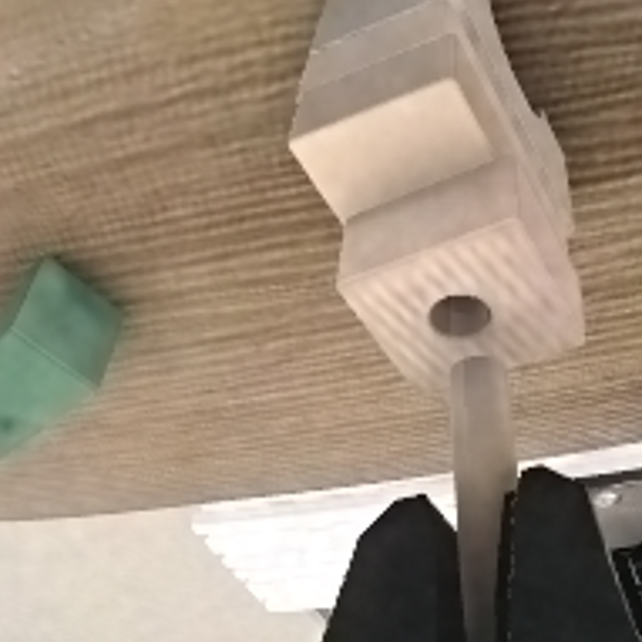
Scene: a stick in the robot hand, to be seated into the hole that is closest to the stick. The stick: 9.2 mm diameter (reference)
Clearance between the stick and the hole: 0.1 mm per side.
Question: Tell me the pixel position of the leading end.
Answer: (477, 372)
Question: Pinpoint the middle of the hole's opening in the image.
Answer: (460, 319)
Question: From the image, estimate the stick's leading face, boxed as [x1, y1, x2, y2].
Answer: [448, 354, 507, 388]
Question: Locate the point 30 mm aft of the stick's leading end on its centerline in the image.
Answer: (492, 550)
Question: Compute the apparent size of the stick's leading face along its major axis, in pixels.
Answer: 59 px
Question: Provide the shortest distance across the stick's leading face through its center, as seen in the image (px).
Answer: 33 px
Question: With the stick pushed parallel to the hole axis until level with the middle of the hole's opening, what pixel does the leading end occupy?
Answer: (477, 342)
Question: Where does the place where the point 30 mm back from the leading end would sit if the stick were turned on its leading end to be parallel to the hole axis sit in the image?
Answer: (481, 539)
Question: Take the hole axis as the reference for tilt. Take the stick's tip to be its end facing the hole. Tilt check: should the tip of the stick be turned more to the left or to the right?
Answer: right
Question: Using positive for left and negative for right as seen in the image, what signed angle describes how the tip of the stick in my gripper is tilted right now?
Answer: 3°
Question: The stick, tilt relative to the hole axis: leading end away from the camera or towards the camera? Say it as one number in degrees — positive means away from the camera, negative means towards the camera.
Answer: -7
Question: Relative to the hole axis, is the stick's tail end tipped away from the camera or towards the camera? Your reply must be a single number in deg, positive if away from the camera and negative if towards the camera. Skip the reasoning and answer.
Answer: 7
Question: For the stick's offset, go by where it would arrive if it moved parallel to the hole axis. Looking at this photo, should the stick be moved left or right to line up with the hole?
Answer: It should be moved left.
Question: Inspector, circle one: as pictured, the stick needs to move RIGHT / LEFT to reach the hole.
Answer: Left
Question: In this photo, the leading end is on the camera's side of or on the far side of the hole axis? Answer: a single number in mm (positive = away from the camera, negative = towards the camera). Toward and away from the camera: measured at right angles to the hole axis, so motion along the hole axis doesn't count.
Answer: 5.5
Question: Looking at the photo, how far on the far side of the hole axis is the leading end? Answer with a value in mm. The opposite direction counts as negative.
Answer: 5.5
